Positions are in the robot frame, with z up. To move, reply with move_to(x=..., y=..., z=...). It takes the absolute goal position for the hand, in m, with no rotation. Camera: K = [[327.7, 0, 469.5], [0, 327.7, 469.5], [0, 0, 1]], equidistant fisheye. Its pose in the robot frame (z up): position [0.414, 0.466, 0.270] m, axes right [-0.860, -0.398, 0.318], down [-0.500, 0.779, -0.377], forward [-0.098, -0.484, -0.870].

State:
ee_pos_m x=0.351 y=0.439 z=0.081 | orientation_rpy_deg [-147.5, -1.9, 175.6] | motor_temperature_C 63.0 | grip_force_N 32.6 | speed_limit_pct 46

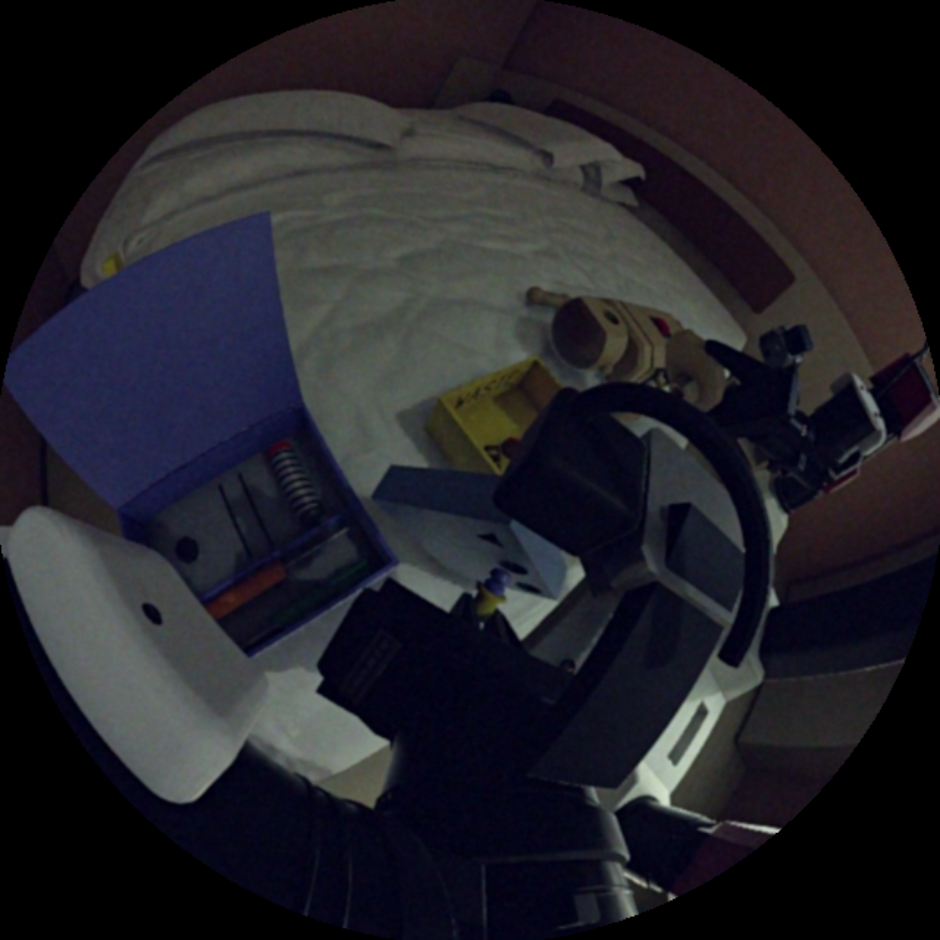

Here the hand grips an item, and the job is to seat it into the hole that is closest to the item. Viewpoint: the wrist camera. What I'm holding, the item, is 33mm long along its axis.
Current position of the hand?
x=0.351 y=0.439 z=0.081

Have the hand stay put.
move_to(x=0.351, y=0.439, z=0.081)
